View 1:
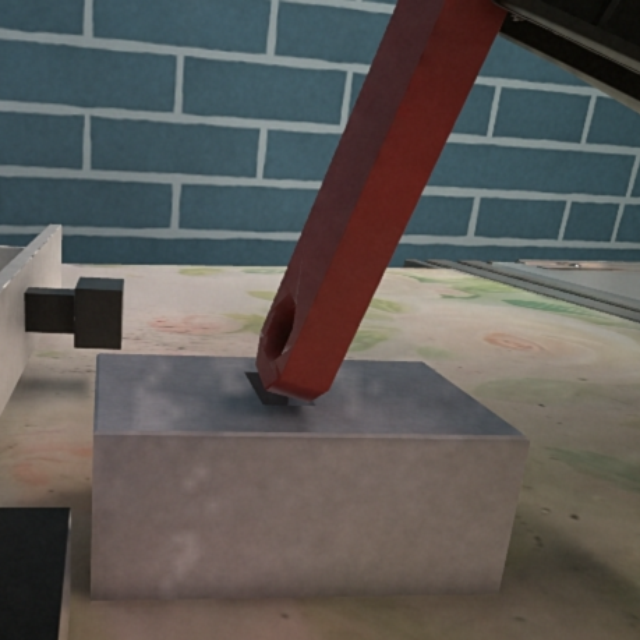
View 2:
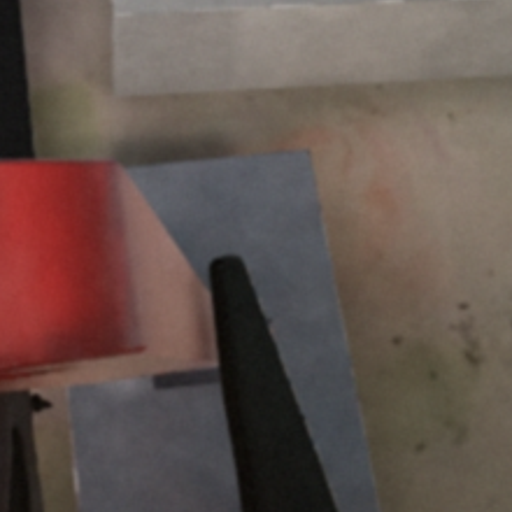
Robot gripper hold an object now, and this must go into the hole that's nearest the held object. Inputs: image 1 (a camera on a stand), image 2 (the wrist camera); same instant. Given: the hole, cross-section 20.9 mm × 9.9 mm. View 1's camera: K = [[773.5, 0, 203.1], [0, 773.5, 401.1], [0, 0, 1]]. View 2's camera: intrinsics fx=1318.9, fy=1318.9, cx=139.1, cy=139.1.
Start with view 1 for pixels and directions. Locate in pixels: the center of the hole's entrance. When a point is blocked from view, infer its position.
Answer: (277, 387)

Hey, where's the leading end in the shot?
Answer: (281, 384)

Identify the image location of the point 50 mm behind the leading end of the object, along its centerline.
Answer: (404, 106)

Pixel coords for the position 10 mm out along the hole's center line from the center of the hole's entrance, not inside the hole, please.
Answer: (282, 337)

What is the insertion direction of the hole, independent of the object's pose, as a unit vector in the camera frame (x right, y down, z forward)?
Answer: [-0.06, 0.95, 0.32]

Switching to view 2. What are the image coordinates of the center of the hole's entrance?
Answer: (214, 353)

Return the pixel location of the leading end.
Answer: (162, 344)

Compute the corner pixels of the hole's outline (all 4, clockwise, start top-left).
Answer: (146, 331), (272, 317), (282, 375), (154, 390)

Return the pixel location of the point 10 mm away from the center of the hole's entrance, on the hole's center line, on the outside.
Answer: (218, 334)

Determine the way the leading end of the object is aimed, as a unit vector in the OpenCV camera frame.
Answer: [0.09, 0.17, 0.98]

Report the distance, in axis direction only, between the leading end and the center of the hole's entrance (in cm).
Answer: 0.34 cm

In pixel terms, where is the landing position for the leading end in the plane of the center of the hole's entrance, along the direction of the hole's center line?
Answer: (161, 351)

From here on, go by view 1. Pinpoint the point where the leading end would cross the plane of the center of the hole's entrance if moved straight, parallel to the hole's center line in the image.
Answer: (280, 401)

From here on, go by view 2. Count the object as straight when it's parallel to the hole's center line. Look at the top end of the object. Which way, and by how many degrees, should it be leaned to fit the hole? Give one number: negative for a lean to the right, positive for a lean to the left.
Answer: -3°

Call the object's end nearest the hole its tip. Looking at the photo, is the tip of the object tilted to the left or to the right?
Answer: To the right.

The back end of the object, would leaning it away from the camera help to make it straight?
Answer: Yes

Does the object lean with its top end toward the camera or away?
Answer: toward
